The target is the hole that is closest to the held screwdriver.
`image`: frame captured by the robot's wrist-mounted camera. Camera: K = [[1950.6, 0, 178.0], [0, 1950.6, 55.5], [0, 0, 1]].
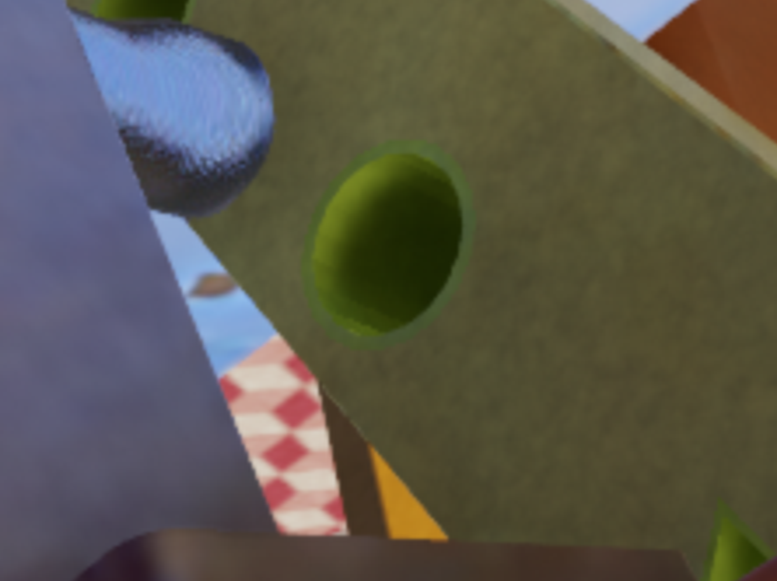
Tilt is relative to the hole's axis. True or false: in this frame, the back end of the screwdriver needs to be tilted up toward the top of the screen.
True
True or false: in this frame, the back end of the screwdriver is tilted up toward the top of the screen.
False
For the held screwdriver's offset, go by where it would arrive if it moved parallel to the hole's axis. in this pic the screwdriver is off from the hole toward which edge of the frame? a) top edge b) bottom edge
a
